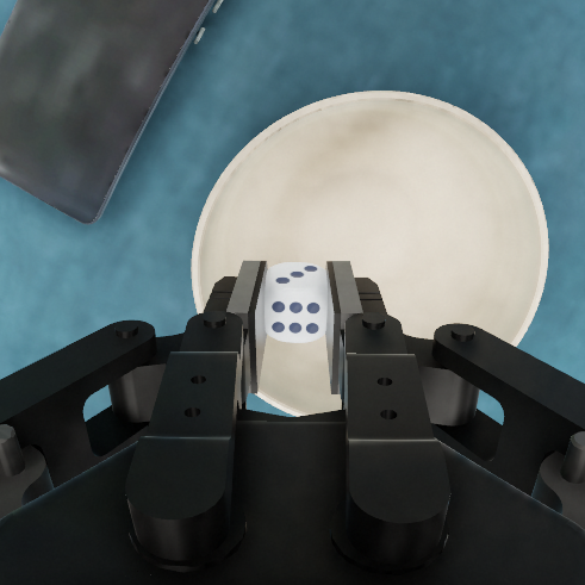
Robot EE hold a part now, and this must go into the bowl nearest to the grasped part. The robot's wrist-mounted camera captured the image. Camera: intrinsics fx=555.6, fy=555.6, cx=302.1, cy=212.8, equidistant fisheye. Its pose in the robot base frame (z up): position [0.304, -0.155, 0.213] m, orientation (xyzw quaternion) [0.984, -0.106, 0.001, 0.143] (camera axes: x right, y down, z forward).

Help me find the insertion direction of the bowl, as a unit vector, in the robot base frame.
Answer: [0.00, 0.00, -1.00]
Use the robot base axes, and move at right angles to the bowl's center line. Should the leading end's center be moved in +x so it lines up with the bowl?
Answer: yes
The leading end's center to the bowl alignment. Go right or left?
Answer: right
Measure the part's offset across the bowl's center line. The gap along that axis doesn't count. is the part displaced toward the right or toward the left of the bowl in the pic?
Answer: toward the left
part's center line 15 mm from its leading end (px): (296, 312)
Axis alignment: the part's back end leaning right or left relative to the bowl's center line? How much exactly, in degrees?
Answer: left, 2°
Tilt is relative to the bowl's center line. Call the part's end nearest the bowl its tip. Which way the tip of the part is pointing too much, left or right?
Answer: It points too much to the right.
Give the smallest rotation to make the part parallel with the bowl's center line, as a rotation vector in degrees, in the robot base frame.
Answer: [-5, 2, 0]
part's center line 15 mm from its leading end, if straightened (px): (297, 308)
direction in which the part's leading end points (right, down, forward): [-0.02, -0.36, 0.93]
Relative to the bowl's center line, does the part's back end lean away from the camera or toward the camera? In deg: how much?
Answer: away, 5°
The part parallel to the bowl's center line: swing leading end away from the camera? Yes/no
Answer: yes
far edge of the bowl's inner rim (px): (404, 417)
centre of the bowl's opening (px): (378, 280)
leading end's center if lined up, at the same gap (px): (380, 285)
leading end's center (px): (296, 286)
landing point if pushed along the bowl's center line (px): (295, 281)
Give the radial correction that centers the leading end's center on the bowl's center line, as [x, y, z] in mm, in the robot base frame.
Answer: [25.1, -5.6, 0.0]
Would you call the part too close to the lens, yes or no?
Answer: Yes
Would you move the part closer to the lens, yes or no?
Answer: No
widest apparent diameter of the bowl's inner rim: 348 px
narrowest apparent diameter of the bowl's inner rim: 316 px
